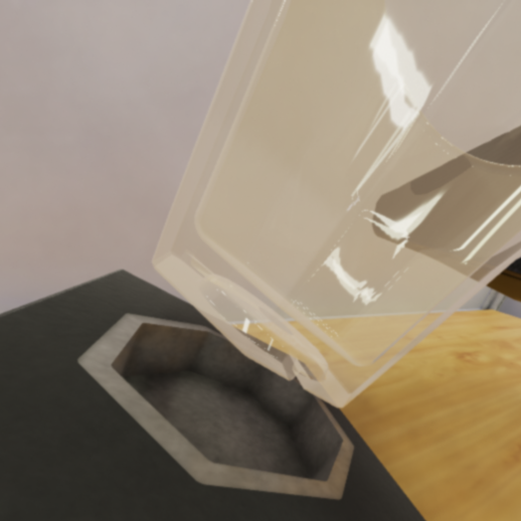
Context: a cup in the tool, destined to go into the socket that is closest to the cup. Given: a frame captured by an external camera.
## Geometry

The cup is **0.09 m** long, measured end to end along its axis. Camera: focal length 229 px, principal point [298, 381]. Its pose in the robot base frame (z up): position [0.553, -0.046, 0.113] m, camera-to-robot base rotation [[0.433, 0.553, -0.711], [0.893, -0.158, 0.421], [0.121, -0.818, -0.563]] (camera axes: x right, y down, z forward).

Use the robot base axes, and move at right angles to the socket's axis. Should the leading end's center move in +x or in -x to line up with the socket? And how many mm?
+x, 4 mm
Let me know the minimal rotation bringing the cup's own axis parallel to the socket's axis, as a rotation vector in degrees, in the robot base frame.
[5, -3, 1]
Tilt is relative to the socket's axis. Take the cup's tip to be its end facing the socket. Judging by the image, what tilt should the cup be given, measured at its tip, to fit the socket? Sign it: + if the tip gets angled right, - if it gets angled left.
5.7°
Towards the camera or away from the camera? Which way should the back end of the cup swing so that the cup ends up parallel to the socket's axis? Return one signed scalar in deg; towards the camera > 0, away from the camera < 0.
0.0
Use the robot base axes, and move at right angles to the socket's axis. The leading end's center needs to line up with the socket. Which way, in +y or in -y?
+y
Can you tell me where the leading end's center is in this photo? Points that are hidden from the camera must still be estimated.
[268, 331]
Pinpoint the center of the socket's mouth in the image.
[252, 386]
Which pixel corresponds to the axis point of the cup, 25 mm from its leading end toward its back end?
[322, 259]
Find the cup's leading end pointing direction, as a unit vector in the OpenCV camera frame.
[-0.63, 0.73, 0.26]
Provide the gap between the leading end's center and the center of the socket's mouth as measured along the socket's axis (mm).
18 mm
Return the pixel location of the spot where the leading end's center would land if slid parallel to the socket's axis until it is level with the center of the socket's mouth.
[241, 376]
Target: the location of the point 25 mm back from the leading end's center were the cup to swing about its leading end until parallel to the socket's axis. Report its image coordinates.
[315, 253]
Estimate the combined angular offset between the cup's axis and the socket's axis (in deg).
5.7°
